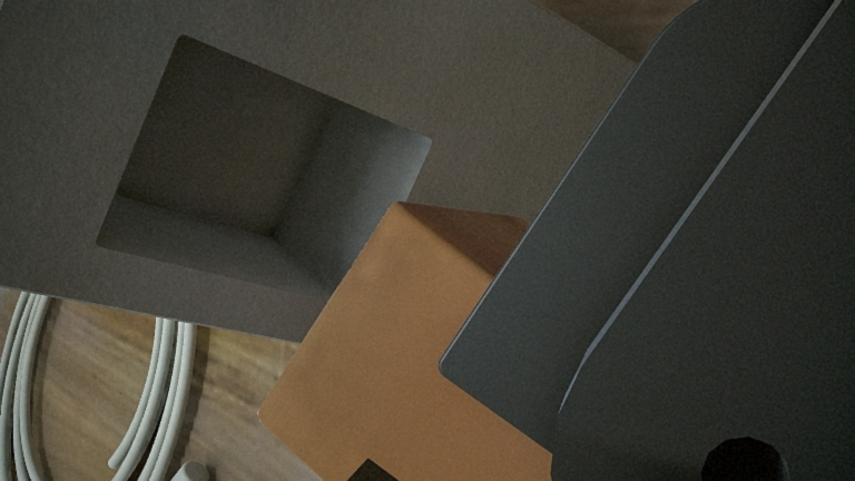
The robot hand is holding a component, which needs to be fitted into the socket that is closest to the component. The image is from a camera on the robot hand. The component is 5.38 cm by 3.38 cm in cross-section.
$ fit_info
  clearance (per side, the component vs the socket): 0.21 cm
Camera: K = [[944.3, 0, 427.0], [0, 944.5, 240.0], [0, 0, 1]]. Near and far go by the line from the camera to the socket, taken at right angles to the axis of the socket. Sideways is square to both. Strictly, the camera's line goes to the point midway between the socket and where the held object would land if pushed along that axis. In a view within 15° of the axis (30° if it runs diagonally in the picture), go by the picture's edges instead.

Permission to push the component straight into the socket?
No. Tilt the component's back end 2° up in the image and 29° toward the camera, pivoting on its leading end. Shift the component 2.9 mm up in the image. Then slide it straight in.
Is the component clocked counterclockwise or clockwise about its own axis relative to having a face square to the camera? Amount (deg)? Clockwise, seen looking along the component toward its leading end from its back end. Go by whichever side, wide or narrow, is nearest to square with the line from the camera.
17° counterclockwise
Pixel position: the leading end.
(404, 300)
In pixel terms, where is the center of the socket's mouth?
(280, 187)
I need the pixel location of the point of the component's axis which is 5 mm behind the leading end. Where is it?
(429, 320)
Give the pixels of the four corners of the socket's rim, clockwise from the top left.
(179, 32), (433, 139), (358, 307), (93, 245)
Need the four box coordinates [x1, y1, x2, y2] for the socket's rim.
[93, 32, 433, 307]
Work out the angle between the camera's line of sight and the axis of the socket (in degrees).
34
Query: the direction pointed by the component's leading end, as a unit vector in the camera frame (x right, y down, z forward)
[-0.75, -0.58, 0.32]
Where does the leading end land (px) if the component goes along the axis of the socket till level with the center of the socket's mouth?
(272, 201)
